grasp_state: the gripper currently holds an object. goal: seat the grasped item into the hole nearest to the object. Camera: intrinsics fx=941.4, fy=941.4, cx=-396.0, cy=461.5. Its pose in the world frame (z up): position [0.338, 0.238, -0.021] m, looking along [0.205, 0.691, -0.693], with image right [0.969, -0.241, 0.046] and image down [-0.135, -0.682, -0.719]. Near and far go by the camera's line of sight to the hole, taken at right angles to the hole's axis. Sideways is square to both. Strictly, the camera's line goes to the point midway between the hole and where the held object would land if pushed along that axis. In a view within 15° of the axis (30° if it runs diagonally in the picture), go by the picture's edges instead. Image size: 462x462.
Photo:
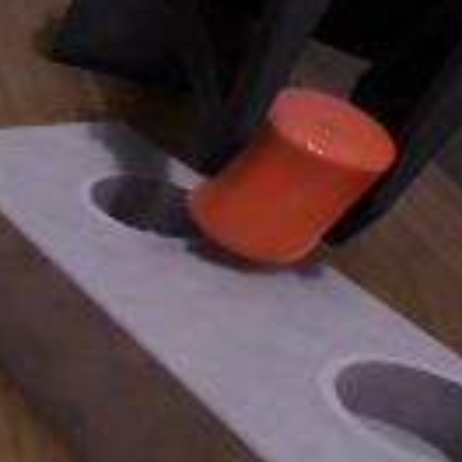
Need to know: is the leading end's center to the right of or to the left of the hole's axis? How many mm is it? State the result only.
18 mm right

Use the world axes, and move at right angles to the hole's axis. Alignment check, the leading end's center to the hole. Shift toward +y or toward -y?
+y

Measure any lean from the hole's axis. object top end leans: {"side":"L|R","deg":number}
{"side":"R","deg":11}

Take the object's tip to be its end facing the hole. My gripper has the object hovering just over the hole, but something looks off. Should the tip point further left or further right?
Further right.

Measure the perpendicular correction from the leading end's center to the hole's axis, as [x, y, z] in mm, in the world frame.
[-7.0, 18.3, 0.0]

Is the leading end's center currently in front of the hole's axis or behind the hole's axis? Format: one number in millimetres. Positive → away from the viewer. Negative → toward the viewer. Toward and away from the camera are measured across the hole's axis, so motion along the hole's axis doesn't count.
-6

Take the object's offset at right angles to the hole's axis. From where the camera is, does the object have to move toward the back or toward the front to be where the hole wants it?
back

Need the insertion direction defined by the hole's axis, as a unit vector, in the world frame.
[0.00, 0.00, -1.00]

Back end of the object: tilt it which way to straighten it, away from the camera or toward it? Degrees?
Away from the camera, 5°

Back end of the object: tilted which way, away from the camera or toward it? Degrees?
Toward the camera, 5°

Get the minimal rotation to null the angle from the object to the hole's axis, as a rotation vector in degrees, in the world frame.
[-12, -3, 0]

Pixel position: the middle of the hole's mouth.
[155, 205]

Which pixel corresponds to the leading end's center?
[245, 221]

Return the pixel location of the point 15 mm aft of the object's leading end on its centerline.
[295, 166]

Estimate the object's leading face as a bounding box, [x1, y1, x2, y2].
[186, 181, 305, 264]

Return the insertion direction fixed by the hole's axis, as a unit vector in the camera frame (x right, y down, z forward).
[-0.05, 0.72, 0.69]

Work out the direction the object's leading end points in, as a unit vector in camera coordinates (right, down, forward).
[-0.15, 0.57, 0.81]

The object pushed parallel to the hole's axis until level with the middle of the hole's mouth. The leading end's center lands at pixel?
[233, 242]
